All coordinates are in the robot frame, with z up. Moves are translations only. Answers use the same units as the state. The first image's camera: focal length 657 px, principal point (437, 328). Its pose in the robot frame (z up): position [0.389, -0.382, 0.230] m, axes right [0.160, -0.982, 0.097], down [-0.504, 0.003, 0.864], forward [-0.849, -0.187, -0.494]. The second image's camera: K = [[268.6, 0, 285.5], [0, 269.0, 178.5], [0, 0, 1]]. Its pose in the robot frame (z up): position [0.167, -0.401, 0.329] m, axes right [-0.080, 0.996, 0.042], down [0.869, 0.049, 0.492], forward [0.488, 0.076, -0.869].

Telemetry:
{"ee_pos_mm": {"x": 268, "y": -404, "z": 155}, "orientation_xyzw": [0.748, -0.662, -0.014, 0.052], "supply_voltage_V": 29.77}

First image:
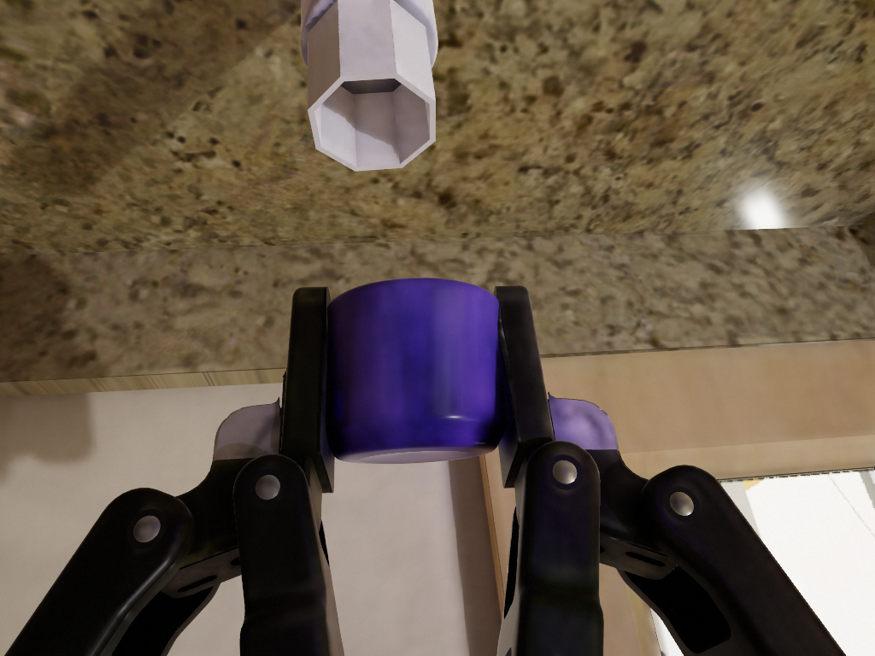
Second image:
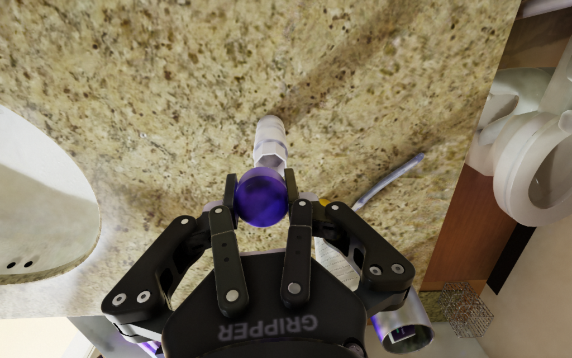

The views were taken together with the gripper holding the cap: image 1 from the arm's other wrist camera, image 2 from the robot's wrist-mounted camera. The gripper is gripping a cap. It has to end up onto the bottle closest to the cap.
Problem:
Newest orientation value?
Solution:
[0.748, -0.662, -0.014, 0.052]

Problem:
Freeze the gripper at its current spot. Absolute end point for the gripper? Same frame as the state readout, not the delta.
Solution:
{"x": 268, "y": -404, "z": 155}
